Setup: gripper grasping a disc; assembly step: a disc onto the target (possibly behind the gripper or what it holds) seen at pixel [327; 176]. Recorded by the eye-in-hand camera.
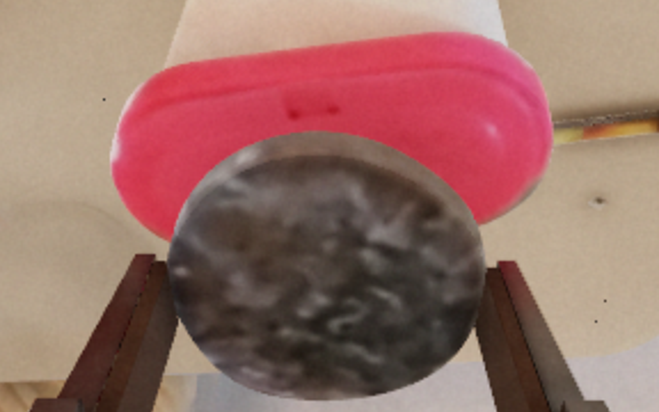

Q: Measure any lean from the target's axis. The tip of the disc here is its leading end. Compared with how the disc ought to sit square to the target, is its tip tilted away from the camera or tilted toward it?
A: Away from the camera

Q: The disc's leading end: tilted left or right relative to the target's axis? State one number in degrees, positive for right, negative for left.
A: -1
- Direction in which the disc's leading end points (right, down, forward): [-0.04, -0.71, 0.71]
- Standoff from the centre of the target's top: 30 mm
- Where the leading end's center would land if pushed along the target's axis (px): (329, 175)
